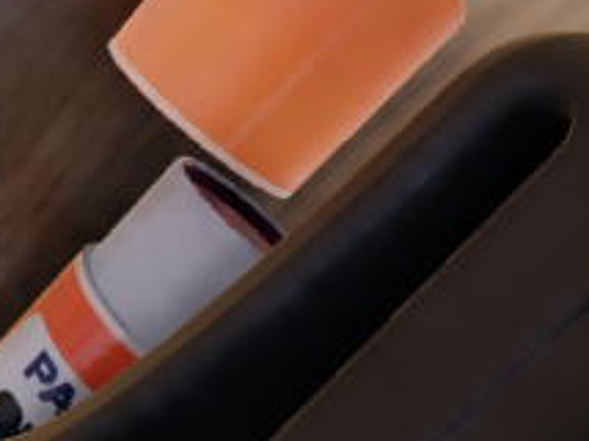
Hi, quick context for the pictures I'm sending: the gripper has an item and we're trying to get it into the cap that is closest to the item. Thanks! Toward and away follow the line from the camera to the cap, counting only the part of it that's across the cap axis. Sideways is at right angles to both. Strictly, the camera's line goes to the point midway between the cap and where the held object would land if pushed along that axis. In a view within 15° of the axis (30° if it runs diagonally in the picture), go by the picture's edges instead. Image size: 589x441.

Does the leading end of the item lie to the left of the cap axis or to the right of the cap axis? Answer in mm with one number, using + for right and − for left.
12.9
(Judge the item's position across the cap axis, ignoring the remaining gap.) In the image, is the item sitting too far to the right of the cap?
Yes
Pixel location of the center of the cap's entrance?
(198, 118)
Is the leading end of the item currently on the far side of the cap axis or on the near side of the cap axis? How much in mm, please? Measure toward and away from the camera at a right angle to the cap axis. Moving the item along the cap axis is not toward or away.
9.5 mm to the far side
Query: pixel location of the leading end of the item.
(249, 218)
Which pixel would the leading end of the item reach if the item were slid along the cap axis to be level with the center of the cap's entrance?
(286, 181)
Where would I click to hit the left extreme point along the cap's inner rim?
(118, 48)
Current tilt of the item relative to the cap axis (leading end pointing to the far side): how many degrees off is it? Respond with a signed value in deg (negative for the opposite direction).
0
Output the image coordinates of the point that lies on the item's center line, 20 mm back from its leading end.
(147, 319)
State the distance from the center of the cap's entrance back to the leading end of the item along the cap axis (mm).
6.5
